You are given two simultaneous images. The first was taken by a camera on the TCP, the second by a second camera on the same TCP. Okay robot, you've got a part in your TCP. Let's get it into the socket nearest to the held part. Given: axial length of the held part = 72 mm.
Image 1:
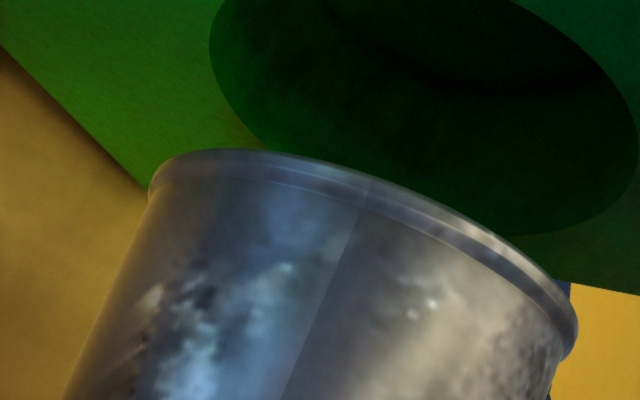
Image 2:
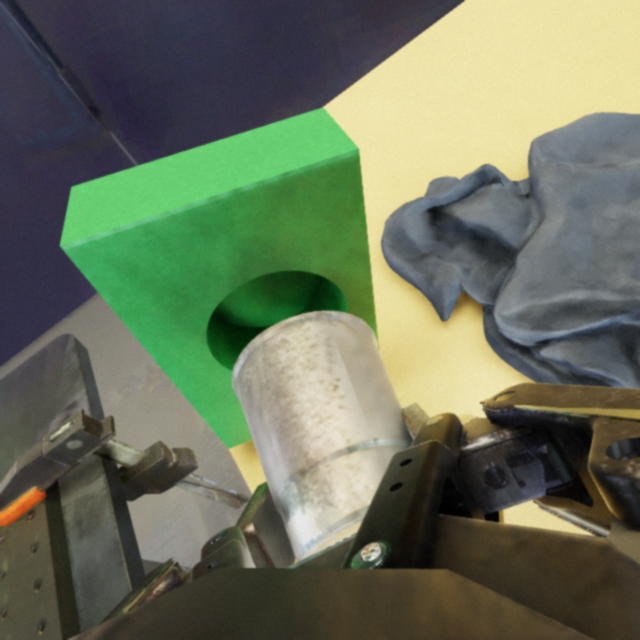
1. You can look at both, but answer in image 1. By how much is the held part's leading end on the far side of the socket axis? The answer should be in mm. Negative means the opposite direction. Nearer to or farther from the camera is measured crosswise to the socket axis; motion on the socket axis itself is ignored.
5.8
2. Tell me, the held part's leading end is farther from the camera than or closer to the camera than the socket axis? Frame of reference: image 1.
farther
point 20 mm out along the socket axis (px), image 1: [359, 231]
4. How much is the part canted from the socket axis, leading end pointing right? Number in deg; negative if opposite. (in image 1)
-1
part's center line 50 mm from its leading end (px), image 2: [348, 474]
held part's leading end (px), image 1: [351, 268]
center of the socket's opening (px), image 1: [403, 126]
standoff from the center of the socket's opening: 23.8 mm
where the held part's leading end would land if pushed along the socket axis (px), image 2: [292, 328]
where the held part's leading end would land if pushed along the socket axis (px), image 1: [402, 145]
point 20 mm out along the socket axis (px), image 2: [291, 362]
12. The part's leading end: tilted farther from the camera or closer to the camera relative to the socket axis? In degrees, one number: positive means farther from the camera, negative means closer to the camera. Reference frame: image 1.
0
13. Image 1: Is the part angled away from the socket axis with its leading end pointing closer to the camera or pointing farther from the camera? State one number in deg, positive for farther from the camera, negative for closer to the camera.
0
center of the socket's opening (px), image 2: [280, 329]
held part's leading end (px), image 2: [307, 367]
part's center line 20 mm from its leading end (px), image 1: [303, 392]
